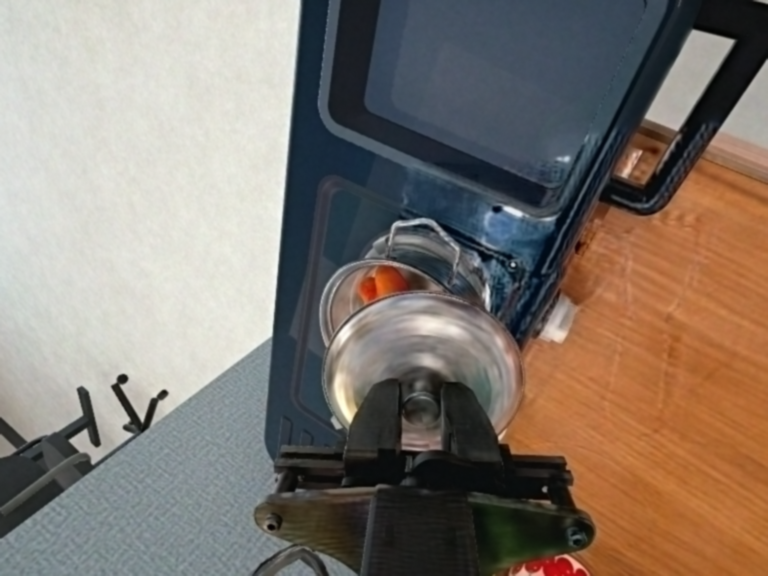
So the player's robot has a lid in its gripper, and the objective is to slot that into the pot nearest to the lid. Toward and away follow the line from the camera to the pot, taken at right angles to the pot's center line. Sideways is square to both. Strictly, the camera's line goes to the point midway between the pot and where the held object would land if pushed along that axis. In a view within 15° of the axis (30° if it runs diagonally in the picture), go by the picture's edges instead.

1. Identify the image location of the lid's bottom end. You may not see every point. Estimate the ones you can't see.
(421, 381)
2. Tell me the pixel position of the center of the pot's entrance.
(394, 344)
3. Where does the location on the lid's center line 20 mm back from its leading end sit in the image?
(421, 407)
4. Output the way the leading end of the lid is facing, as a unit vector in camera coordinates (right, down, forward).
[0.08, -0.37, 0.92]
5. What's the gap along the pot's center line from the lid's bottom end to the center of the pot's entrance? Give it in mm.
21 mm
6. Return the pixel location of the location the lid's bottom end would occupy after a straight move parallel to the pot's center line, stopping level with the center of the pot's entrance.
(439, 356)
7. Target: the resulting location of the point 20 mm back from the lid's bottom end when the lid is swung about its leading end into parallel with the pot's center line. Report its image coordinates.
(402, 407)
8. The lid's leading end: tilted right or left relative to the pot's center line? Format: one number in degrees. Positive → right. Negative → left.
-17.5
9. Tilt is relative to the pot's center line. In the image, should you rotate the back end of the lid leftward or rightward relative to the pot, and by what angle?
Leftward, 17.5°
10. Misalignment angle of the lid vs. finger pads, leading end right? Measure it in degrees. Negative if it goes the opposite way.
0.2
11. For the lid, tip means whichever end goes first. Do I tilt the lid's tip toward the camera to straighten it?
Yes.
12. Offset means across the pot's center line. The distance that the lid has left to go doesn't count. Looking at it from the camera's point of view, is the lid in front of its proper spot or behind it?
front
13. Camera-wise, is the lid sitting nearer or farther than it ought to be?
nearer
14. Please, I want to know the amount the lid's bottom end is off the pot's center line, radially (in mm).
26 mm
